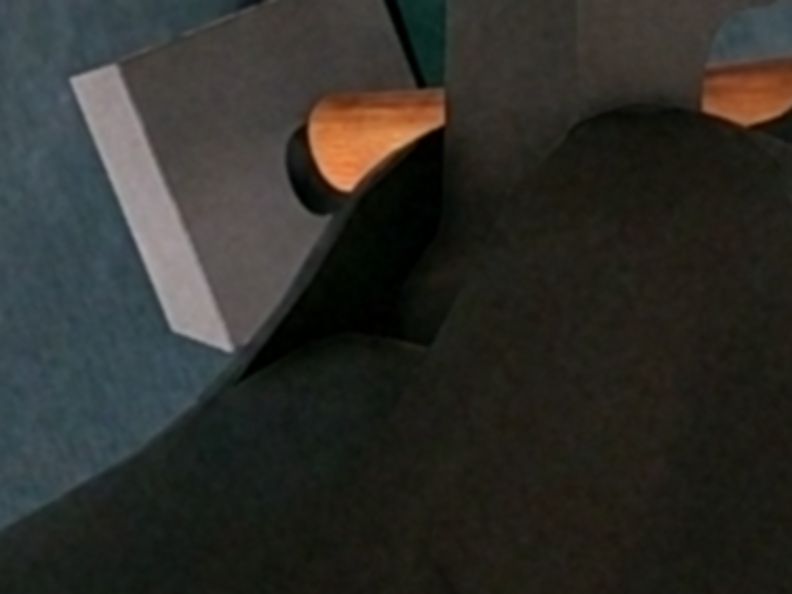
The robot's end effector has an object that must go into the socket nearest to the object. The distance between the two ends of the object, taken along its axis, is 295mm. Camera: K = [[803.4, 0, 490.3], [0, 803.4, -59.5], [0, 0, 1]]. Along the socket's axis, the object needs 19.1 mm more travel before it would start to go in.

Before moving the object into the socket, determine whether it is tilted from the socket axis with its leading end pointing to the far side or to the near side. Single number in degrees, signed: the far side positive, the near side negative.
-1.1
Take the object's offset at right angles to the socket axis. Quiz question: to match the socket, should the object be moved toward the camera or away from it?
Away from it
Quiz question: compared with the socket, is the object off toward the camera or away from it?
Toward it
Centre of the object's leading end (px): [339, 142]
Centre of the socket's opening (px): [319, 168]
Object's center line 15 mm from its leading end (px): [367, 140]
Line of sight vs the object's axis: 32.0°
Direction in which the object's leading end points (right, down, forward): [-0.67, 0.20, 0.71]
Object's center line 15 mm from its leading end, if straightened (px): [366, 140]
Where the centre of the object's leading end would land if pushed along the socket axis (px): [307, 143]
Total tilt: 1.2°
